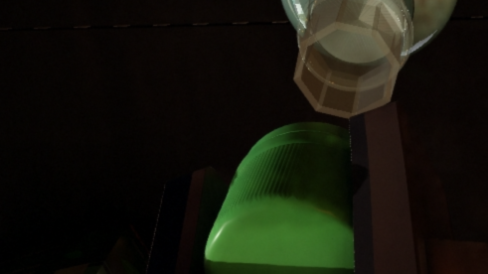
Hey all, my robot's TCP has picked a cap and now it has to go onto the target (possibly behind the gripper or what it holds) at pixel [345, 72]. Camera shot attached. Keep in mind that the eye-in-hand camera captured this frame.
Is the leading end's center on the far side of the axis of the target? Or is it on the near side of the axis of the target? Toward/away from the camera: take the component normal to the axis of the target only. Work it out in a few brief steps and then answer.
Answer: Leading end at (315, 191), target at (345, 72)
Gap along the axis ≈ 29.5 mm
Pushed straight on, it lands at (335, 111)
Its miss has a component of 40.4 px to the far side
Scale that way ≈ 4.67 px/mm
Offset = 40.4 / 4.67 = 8.7 mm
Answer: far side
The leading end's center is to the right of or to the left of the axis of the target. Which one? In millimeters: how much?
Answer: left, 0.1 mm
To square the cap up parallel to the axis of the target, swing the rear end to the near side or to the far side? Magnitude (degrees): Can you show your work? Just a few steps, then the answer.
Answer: Leading end at (315, 191)
20 mm back along its center line: (296, 269)
If it were straight, that would be at (296, 271)
The difference has a component of 1.8 px to the near side
At about 5.93 px/mm, that's 1.8 / 5.93 = 0.3 mm
Its rear end leans asin(0.3 / 20) = 1° that way, so its leading end points to the far side
Answer: far side, 1°
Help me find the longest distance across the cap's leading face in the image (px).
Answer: 157 px
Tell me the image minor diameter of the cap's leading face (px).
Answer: 132 px
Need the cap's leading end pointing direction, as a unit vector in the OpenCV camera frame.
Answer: [0.19, -0.40, 0.90]
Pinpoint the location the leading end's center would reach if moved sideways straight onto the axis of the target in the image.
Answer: (328, 145)
